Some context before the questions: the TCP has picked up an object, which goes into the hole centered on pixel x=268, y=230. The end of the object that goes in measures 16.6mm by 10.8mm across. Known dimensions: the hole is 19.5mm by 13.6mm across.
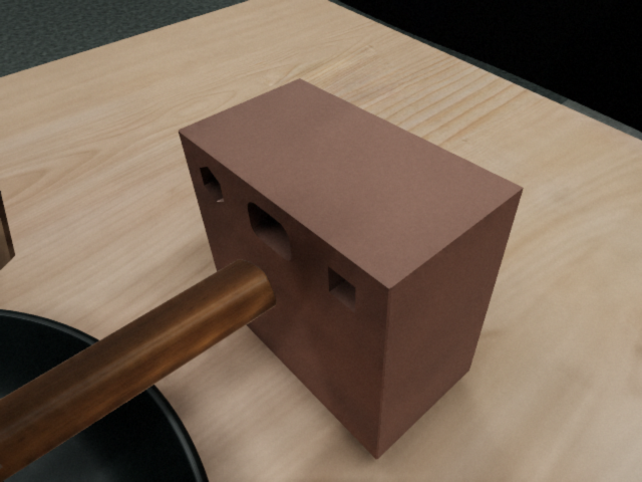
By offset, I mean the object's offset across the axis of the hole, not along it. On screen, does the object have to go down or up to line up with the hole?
Up

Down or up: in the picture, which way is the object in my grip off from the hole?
down

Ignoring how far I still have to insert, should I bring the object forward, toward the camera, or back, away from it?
I should bring it back.

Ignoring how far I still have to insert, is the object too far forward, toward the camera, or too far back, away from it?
It's too far forward.

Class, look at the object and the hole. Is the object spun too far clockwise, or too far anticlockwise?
anticlockwise
